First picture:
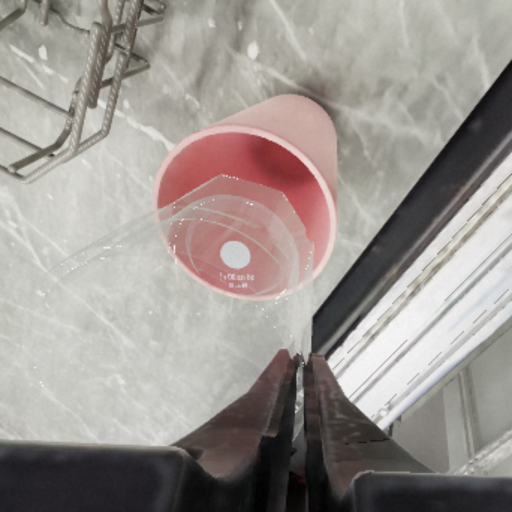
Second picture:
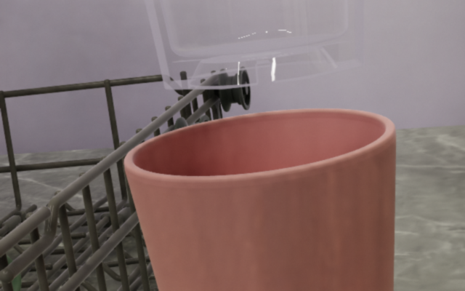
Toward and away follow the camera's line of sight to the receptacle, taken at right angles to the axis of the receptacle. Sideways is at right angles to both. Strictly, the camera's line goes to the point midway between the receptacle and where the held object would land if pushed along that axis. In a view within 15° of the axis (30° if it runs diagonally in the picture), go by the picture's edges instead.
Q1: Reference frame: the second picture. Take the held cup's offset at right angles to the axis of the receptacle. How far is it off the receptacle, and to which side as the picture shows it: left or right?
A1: 4.3 mm to the right
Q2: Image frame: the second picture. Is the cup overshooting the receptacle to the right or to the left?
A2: right
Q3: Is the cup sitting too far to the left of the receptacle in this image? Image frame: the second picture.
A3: No
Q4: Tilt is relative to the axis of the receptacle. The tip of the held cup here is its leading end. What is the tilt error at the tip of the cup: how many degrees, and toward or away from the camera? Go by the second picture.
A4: 4° toward the camera
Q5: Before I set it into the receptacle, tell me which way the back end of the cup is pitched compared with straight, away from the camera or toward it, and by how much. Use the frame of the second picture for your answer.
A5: Away from the camera by 4°
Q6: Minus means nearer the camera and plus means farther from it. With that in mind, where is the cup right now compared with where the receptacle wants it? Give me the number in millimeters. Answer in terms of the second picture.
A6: -1.7 mm
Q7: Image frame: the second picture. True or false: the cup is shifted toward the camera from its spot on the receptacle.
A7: True
